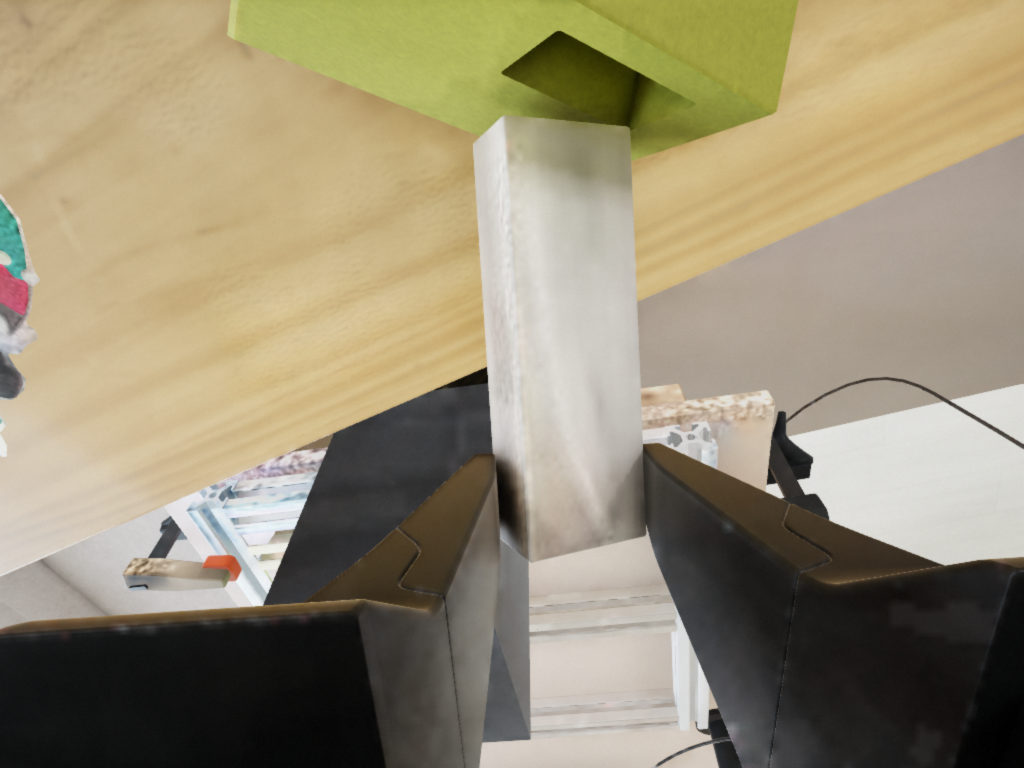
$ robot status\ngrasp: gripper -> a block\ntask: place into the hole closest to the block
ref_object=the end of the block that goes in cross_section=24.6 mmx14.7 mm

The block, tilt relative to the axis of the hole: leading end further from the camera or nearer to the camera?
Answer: nearer

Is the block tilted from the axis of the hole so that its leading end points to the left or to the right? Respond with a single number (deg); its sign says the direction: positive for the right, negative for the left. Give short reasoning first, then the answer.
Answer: Leading end at (550, 134)
50 mm back along its center line: (564, 410)
If it were straight, that would be at (499, 408)
The difference has a component of 64.4 px to the right
At about 5.41 px/mm, that's 64.4 / 5.41 = 11.9 mm
Its tail end leans asin(11.9 / 50) = 14° that way, so its leading end points to the left
Answer: -14

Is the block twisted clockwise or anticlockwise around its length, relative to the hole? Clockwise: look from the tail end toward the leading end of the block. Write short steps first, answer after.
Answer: Across its leading end, its midline runs from (485, 128) to (608, 139)
Matched to the hole, that would run from (488, 126) to (604, 141)
So it's rolled about 6° anticlockwise
Answer: anticlockwise

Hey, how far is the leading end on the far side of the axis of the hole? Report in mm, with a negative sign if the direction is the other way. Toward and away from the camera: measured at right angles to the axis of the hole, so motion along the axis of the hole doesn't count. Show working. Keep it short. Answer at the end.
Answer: Leading end at (550, 134), hole at (597, 88)
Gap along the axis ≈ 4.2 mm
Pushed straight in, it lands at (554, 111)
Its miss has a component of 29.5 px further from the camera
Scale that way ≈ 2.76 px/mm
Offset = 29.5 / 2.76 = 10.7 mm
Answer: 10.7

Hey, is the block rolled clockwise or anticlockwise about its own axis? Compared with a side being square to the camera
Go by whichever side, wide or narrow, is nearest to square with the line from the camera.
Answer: clockwise

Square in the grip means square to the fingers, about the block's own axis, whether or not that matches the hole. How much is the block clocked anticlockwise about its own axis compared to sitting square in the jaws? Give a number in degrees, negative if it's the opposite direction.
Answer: -22

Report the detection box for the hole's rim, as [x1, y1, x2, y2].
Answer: [499, 28, 697, 132]

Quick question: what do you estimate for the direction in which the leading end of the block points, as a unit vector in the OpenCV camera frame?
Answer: [-0.06, -0.99, -0.09]

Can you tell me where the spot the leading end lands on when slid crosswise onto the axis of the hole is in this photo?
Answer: (593, 114)

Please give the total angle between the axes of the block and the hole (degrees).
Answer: 14

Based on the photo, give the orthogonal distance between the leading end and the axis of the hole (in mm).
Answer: 12.6
